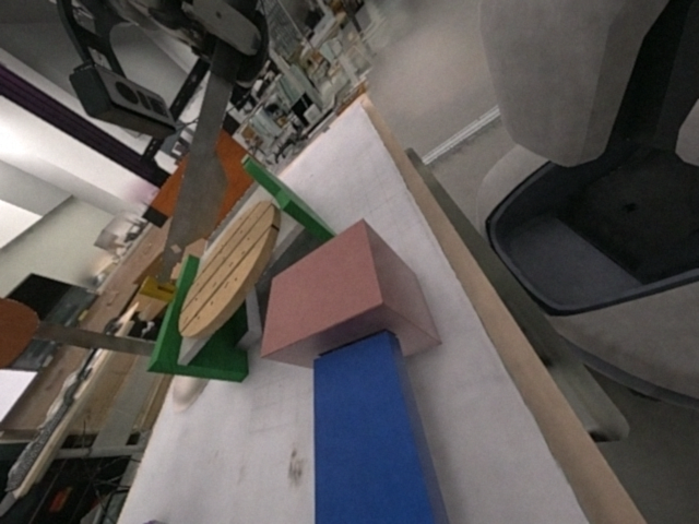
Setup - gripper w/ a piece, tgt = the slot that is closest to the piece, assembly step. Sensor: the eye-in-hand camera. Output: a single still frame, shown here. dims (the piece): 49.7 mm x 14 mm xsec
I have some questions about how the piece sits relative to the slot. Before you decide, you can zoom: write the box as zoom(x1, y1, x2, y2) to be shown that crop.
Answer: zoom(200, 214, 510, 524)
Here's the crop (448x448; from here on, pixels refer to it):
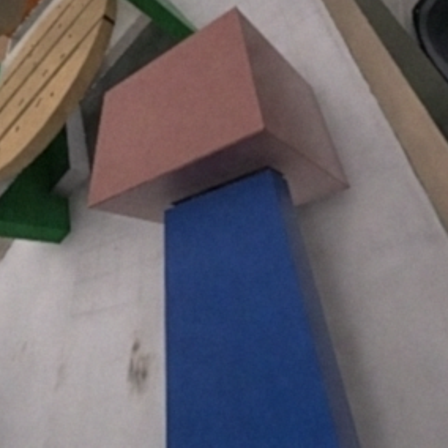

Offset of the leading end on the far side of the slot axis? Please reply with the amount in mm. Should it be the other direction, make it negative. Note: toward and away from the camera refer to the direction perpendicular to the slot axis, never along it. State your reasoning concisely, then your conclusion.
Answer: Leading end at (222, 195), slot at (224, 190)
Gap along the axis ≈ 4.3 mm
Pushed straight in, it lands at (221, 184)
Its miss has a component of 6.0 px closer to the camera
Scale that way ≈ 0.89 px/mm
Offset = 6.0 / 0.89 = 6.7 mm
Answer: -6.7

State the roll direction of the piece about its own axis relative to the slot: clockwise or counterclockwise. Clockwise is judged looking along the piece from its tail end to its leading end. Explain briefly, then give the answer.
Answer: Across its leading end, its midline runs from (174, 213) to (279, 174)
Matched to the slot, that would run from (176, 214) to (277, 173)
So it's rolled about 3° clockwise
Answer: clockwise

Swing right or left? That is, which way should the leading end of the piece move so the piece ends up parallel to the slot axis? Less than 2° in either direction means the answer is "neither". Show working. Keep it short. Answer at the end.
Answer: Leading end at (222, 195)
50 mm back along its center line: (246, 371)
If it were straight, that would be at (243, 372)
The difference has a component of 3.3 px right
At about 3.49 px/mm, that's 3.3 / 3.49 = 0.9 mm
Its tail end leans asin(0.9 / 50) = 1° that way, so its leading end points left
Answer: neither
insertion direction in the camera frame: [-0.10, -0.75, 0.65]
